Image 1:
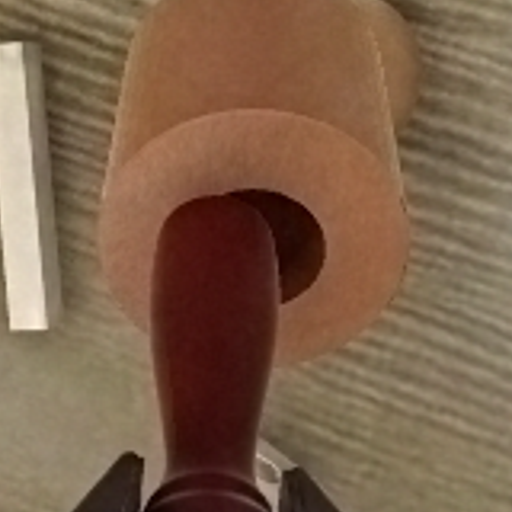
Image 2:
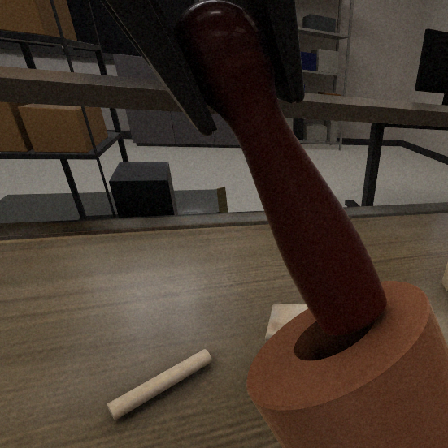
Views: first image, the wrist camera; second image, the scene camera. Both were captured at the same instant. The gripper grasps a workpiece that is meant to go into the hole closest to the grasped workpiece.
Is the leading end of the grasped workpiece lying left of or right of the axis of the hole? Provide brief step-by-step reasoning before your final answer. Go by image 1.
Leading end at (215, 241), hole at (252, 251)
Gap along the axis ≈ 1.4 mm
Pushed straight in, it lands at (215, 236)
Its miss has a component of 37.1 px left
Scale that way ≈ 6.46 px/mm
Offset = 37.1 / 6.46 = 5.7 mm
So: left

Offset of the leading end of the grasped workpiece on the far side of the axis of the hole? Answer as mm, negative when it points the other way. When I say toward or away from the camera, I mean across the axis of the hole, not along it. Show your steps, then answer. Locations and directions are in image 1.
Image 1: leading end at (215, 241), hole at (252, 251)
Image 2: leading end at (355, 315), hole at (334, 329)
Let g be the gap along the axis, d the offset away from image 1's camera, and s the offset to the right in image 1
s ≈ -5.7 mm
In image 1 it looks -1.5 mm out along the axis: 0.57 g + 0.82 d + 0.02 s = -1.5
In image 2 it looks 0.8 mm out along the axis: 0.9 g + 0.41 d - 0.11 s = 0.8
Solving: g = 1.4 mm, d = -2.7 mm
So: -2.7

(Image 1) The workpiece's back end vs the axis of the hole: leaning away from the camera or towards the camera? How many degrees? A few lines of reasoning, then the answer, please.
Leading end at (215, 241)
50 mm back along its center line: (207, 476)
If it were straight, that would be at (205, 474)
The difference has a component of 1.8 px away from the camera
At about 5.8 px/mm, that's 1.8 / 5.8 = 0.3 mm
Its back end leans asin(0.3 / 50) = 0° that way
So: 0°
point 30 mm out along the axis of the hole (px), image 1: (252, 377)
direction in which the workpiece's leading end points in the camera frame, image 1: [0.03, -0.64, 0.77]
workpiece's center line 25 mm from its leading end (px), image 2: (310, 225)
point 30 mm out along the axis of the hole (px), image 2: (279, 222)
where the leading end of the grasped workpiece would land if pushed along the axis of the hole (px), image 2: (357, 319)
